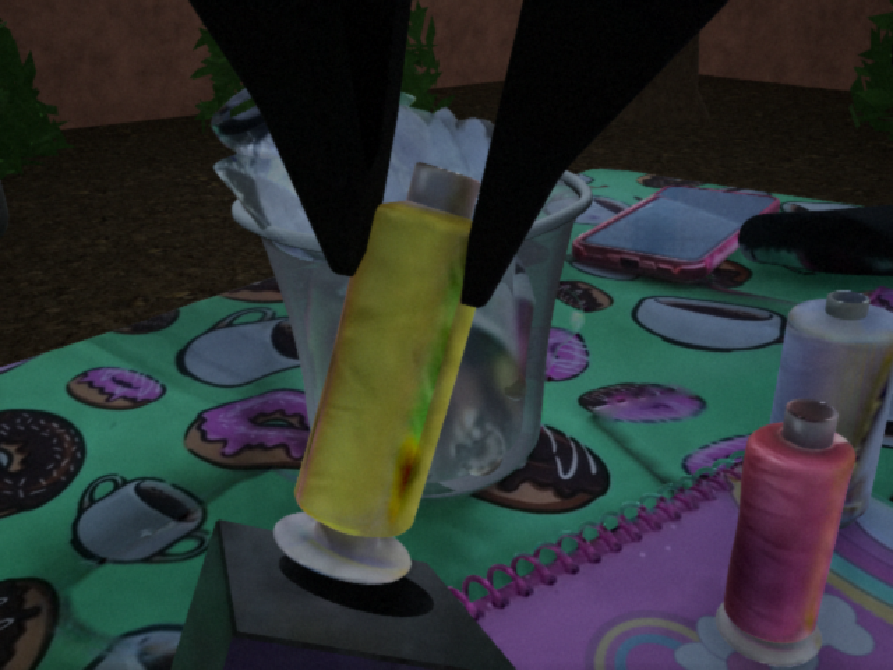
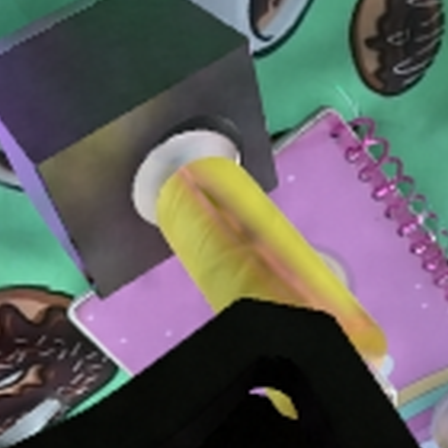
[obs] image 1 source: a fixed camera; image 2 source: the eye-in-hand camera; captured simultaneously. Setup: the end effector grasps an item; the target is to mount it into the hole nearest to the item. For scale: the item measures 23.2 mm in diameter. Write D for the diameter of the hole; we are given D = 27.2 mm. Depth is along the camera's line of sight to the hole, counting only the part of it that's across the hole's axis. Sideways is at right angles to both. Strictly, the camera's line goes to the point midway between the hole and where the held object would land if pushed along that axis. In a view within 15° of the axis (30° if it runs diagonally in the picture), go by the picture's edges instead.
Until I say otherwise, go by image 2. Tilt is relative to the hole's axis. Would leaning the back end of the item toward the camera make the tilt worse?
Yes
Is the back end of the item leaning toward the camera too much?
Yes
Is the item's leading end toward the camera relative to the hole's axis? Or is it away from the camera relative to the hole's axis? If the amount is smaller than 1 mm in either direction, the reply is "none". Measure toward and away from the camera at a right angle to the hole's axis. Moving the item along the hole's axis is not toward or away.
Toward
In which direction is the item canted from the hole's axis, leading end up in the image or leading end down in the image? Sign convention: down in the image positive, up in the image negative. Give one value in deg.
-6
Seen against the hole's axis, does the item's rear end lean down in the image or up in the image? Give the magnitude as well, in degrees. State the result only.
Down, 6°
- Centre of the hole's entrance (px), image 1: [357, 581]
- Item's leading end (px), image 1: [342, 549]
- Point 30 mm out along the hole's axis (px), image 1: [408, 412]
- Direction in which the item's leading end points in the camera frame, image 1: [-0.28, 0.95, 0.13]
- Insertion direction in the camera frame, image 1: [-0.29, 0.96, -0.02]
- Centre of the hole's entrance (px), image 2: [191, 173]
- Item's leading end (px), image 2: [186, 179]
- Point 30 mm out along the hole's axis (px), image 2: [278, 256]
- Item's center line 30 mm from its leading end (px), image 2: [257, 274]
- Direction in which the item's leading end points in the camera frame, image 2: [-0.36, -0.44, 0.82]
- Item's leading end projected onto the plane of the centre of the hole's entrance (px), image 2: [171, 164]
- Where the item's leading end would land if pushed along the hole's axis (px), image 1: [331, 584]
